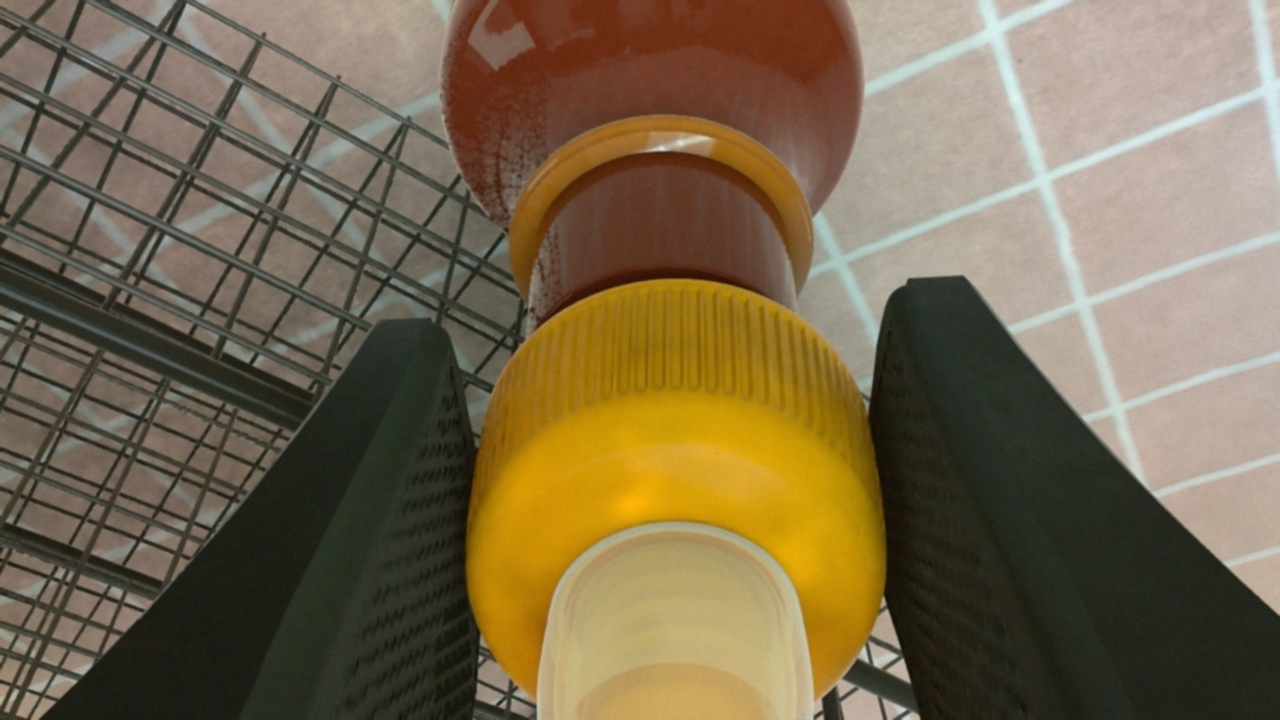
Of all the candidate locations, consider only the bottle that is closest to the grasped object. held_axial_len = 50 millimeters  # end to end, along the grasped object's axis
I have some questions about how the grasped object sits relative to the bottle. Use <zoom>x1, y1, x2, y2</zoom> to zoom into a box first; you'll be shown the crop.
<zoom>270, 30, 960, 720</zoom>
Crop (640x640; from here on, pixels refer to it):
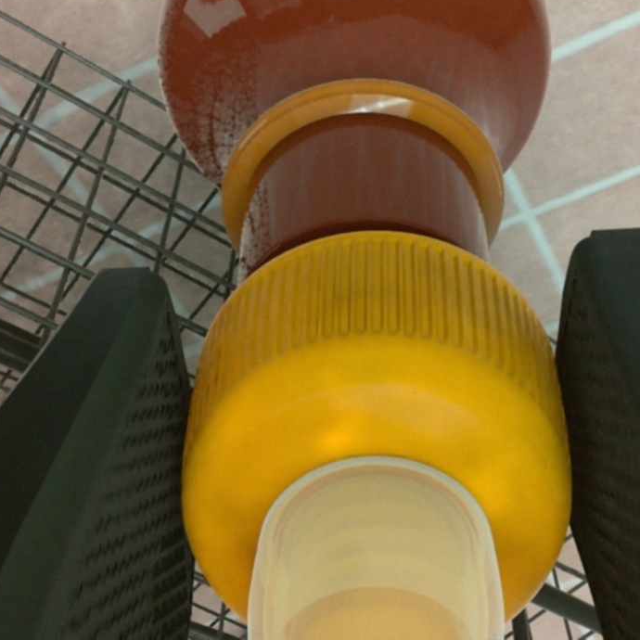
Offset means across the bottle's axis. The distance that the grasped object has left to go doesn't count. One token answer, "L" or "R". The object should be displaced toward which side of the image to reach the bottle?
L
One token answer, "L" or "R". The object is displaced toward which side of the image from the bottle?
R
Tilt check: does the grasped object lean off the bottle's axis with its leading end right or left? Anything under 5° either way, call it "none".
none
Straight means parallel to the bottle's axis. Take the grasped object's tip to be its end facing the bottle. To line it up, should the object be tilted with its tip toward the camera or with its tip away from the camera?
Tilt it 14° with its tip toward the camera.
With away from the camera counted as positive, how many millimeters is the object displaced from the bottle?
2.8 mm
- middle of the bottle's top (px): [365, 322]
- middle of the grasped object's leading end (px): [375, 393]
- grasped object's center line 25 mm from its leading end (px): [379, 581]
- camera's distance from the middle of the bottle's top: 9.9 cm
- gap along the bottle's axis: 6.5 mm
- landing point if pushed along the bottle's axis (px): [373, 344]
